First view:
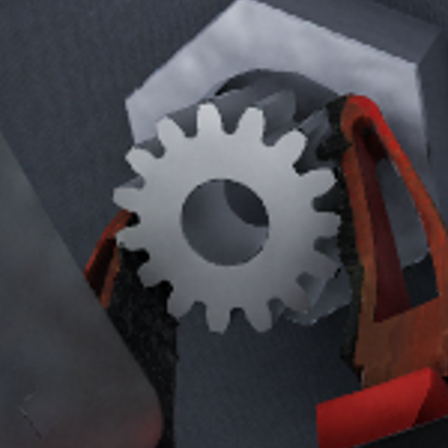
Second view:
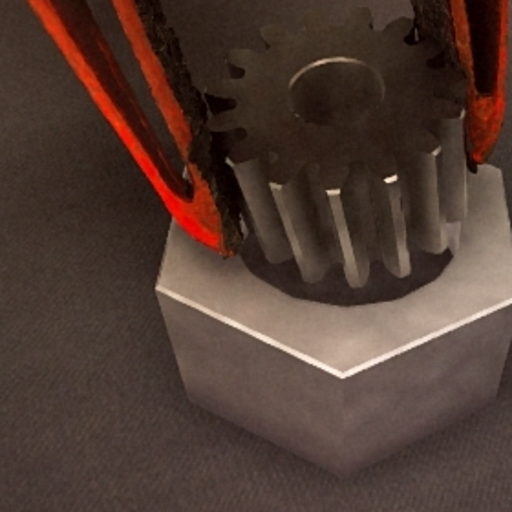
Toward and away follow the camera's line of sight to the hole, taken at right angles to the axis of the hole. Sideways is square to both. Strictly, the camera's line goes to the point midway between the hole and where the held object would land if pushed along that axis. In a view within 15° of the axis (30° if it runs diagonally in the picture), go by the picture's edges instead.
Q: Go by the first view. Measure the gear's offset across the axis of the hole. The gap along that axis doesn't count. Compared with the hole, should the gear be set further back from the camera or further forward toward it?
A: Further forward
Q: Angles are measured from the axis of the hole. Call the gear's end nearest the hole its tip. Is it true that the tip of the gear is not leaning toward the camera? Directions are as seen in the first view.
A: Yes
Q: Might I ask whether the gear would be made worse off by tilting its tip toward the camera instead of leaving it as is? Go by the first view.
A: No
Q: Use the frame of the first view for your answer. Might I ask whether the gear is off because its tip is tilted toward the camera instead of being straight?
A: No
